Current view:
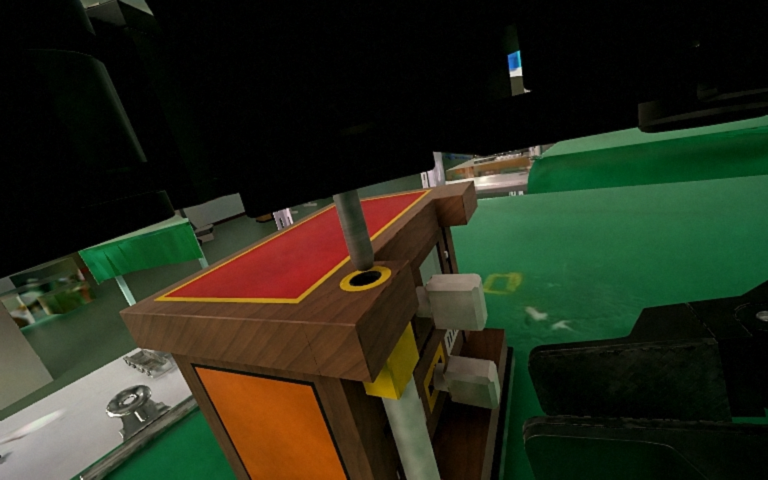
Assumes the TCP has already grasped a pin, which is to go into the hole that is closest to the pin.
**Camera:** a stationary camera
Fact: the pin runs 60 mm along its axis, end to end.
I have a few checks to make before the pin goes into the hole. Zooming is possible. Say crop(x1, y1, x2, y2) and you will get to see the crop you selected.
crop(280, 170, 430, 320)
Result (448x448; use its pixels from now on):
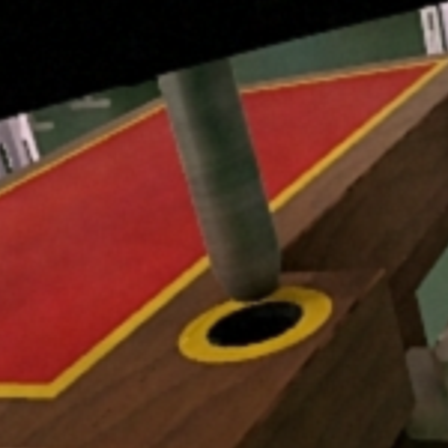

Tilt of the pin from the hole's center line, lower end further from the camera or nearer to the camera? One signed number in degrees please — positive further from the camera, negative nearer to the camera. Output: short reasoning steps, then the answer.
If it were straight, the pin would be seen about 69° from end-on
It's seen about 70° from end-on
Its top leans 70 - 69 = 1° further from the camera, so its lower end points nearer to the camera
Answer: -1

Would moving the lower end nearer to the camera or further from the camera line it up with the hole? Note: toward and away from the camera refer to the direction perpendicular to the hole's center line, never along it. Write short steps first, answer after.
Lower end at [255, 294], hole at [254, 322]
Gap along the axis ≈ 1.1 mm
Pushed straight in, it lands at [259, 306]
Its miss has a component of 14.3 px further from the camera
Scale that way ≈ 4.56 px/mm
Offset = 14.3 / 4.56 = 3.1 mm
Answer: Nearer
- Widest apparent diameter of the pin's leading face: 59 px
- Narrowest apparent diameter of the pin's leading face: 20 px
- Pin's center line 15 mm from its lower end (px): [210, 126]
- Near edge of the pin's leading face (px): [258, 304]
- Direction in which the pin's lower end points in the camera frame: [0.23, 0.93, 0.28]
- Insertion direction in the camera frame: [0.24, 0.93, 0.30]
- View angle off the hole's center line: 67°
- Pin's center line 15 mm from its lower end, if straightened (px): [208, 127]
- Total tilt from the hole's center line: 1°
